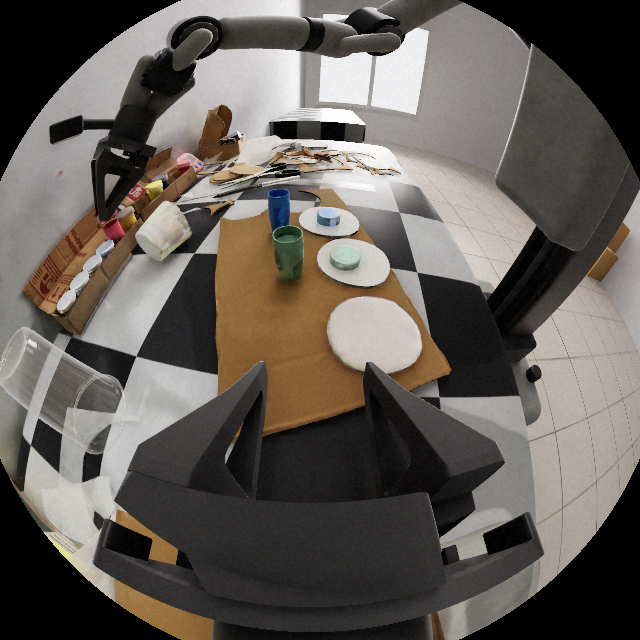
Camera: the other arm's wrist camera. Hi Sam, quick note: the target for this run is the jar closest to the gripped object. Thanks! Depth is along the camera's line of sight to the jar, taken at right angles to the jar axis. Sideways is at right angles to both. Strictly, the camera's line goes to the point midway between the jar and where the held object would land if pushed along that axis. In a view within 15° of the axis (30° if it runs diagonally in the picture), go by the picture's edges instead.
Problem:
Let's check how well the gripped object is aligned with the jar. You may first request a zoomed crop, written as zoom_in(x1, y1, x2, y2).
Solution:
zoom_in(60, 190, 160, 290)
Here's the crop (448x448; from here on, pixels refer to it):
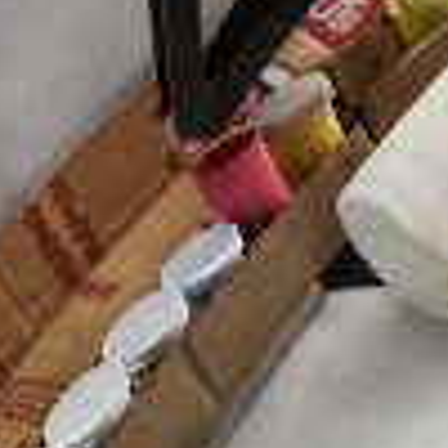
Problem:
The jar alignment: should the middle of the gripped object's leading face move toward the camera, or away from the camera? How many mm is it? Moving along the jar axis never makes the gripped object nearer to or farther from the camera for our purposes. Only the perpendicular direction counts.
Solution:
Hard to tell from this view: probably between 12.0 mm toward and 9.0 mm away. I'd look again from closer, or from another side.
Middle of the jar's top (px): (223, 153)
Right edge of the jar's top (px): (257, 131)
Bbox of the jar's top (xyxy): [190, 129, 257, 179]
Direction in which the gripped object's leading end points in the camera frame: [-0.05, 0.57, 0.82]
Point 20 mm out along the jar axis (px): (197, 99)
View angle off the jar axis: 73°
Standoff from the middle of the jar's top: 9.0 mm
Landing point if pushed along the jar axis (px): (226, 147)
